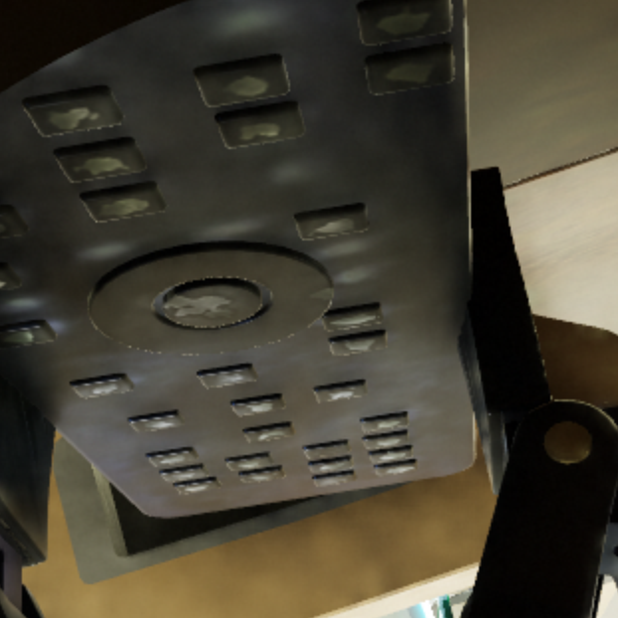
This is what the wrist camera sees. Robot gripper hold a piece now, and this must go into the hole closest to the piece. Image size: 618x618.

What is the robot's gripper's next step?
Swing the piece's back end 2.8 degrees to the right, pivoting on its leading end. Roll it 10.6 degrees anticlockwise, as seen from its back end. Move the piece 9.5 mm to the left and 4.6 mm away from the viewer. Then slide it straight in.

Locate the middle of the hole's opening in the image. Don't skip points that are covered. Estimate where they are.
(254, 450)

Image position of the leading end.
(305, 439)

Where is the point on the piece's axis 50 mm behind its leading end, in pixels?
(257, 331)

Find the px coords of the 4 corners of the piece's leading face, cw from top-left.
(152, 405), (445, 358), (465, 475), (161, 522)

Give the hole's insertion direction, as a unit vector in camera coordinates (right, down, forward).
[0.04, 0.35, 0.94]

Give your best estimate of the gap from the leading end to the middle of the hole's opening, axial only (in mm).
10.0 mm

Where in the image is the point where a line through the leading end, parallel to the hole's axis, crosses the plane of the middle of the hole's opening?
(309, 455)

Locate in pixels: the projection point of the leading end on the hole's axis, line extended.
(247, 434)
